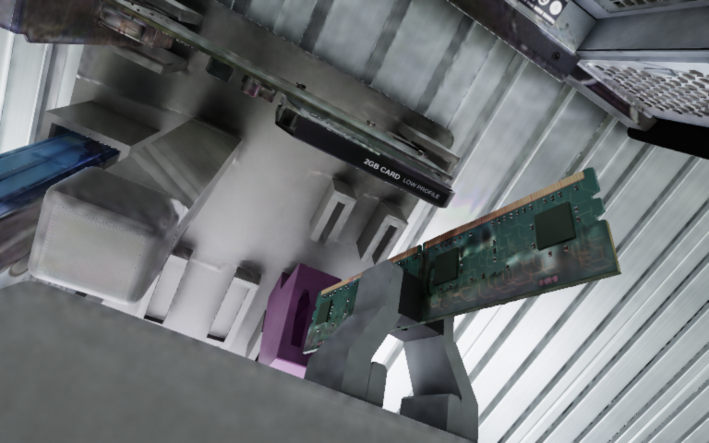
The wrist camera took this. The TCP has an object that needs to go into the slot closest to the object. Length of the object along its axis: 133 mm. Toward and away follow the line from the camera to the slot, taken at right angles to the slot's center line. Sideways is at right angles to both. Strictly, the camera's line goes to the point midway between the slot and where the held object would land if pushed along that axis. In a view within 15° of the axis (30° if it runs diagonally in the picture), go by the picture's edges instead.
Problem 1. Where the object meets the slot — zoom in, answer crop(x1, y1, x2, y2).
crop(210, 103, 550, 443)
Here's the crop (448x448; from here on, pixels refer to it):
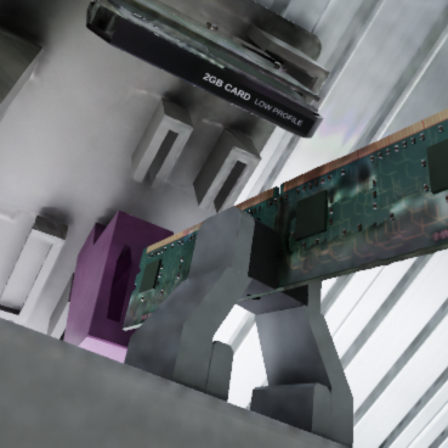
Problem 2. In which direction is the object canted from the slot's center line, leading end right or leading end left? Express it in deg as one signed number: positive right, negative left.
-14
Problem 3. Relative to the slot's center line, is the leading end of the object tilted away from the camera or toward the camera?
away
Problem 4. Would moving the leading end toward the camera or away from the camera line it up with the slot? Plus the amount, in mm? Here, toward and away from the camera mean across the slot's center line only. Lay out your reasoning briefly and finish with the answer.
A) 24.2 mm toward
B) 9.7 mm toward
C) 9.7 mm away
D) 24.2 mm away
Leading end at (134, 287), slot at (120, 280)
Gap along the axis ≈ 17.1 mm
Pushed straight in, it lands at (117, 306)
Its miss has a component of 21.5 px toward the camera
Scale that way ≈ 2.21 px/mm
Offset = 21.5 / 2.21 = 9.7 mm
=> C
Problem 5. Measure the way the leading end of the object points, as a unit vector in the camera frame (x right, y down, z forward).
[-0.59, 0.37, 0.71]
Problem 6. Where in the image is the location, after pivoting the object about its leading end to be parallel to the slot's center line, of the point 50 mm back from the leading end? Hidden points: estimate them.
(200, 216)
